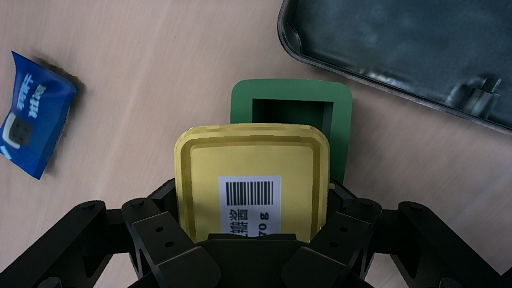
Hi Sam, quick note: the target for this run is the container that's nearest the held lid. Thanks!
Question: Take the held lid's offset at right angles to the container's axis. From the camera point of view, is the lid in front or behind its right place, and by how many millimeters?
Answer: Behind, 23.3 mm

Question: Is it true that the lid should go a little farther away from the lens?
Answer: No

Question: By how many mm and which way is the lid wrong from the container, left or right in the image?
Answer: 8.2 mm left

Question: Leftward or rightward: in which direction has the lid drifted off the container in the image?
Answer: Leftward

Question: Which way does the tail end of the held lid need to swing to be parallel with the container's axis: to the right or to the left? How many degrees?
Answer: Left, 10°

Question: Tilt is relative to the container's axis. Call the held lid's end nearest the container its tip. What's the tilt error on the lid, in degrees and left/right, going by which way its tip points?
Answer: 10° left

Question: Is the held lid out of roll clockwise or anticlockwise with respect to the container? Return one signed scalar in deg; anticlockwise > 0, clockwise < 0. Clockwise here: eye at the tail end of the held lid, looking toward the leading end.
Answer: 1

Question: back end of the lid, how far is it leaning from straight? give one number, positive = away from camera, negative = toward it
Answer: -3°

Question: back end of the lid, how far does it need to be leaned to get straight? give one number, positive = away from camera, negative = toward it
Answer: +3°

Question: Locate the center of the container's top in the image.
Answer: [286, 151]

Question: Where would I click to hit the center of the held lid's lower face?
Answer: [256, 209]

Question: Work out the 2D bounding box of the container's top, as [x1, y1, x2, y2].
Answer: [227, 77, 356, 219]

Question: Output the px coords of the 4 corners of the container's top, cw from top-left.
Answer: [227, 77], [356, 78], [340, 219], [231, 209]

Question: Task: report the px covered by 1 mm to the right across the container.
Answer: 1.7

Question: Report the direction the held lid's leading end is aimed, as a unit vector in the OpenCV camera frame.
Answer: [-0.02, -0.28, 0.96]

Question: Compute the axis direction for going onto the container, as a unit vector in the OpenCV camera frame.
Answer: [0.17, -0.28, 0.94]

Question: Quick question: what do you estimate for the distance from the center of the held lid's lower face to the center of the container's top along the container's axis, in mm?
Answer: 31.3 mm

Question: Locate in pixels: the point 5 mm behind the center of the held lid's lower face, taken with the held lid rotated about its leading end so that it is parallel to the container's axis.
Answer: [254, 214]
